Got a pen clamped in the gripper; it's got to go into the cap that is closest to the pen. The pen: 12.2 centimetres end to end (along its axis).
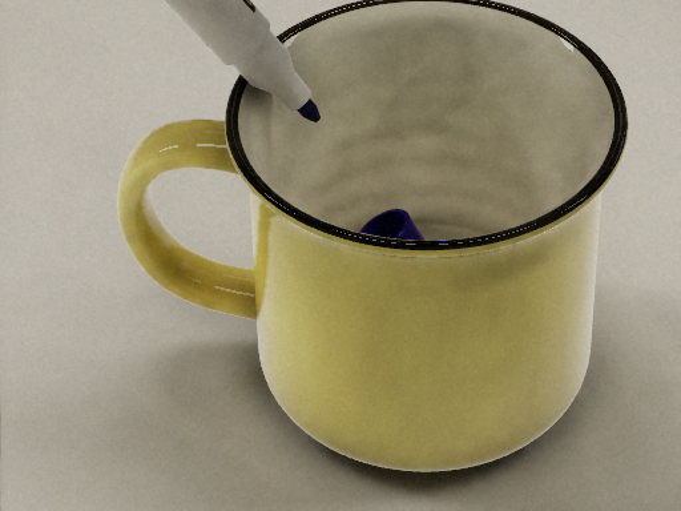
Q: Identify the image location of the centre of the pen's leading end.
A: (318, 120)

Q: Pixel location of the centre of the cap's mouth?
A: (382, 229)

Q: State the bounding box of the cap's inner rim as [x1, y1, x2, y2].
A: [360, 211, 405, 247]

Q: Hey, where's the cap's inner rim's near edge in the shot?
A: (389, 240)

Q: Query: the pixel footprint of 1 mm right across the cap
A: 3.9

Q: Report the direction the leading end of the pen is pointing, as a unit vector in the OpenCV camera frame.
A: [0.61, 0.63, 0.47]

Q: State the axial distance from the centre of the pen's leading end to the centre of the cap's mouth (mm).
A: 34.6 mm

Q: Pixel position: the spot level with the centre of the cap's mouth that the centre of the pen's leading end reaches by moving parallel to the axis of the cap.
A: (385, 220)

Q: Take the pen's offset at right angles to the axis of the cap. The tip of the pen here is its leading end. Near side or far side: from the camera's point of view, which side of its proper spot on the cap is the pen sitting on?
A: Far side

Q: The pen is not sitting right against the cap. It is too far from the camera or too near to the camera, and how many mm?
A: Too far from the camera, by 2.8 mm.

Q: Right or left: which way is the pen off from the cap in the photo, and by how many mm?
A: Right, 1.7 mm

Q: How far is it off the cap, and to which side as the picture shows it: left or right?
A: 1.7 mm to the right

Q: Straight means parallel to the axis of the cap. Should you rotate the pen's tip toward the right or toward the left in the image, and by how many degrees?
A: Toward the left, 8°

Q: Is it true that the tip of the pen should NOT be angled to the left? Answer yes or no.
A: no
